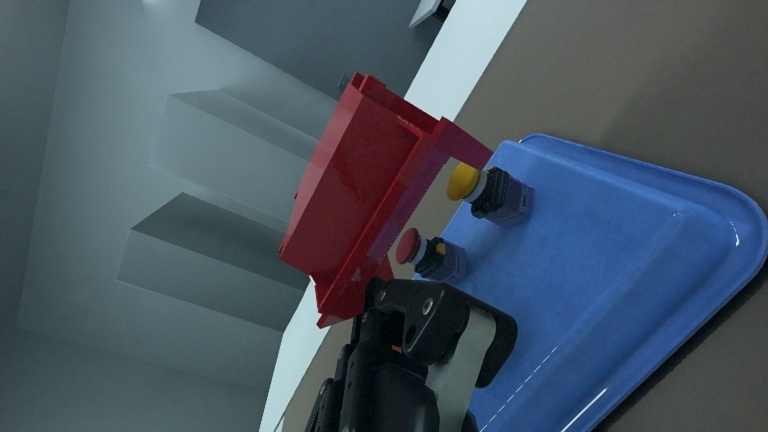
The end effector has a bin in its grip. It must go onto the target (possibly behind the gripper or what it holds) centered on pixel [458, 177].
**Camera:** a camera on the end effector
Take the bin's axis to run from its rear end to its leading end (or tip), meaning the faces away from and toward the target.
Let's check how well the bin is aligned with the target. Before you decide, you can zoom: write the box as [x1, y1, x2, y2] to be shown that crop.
[280, 90, 560, 370]
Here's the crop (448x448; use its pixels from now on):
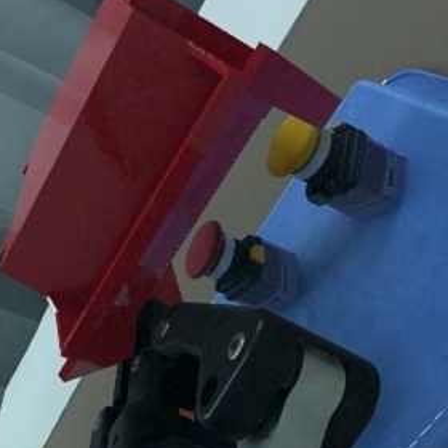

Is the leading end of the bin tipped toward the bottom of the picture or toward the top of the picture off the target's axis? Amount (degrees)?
1 deg down

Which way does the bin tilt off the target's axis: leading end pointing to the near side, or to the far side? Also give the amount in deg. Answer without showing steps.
3 deg to the far side

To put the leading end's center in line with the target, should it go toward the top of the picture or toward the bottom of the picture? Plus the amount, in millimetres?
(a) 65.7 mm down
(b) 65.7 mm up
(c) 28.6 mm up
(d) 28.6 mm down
c

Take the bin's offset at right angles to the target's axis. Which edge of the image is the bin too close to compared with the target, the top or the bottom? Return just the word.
bottom

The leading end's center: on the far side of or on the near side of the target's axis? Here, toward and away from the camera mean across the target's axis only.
Near side

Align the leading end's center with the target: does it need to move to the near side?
No
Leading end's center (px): (209, 165)
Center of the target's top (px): (285, 140)
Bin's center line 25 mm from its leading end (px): (165, 142)
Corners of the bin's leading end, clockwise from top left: (232, 41), (344, 100), (175, 346), (140, 197)
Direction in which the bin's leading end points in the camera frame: [0.86, 0.40, 0.33]
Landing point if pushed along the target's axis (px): (272, 196)
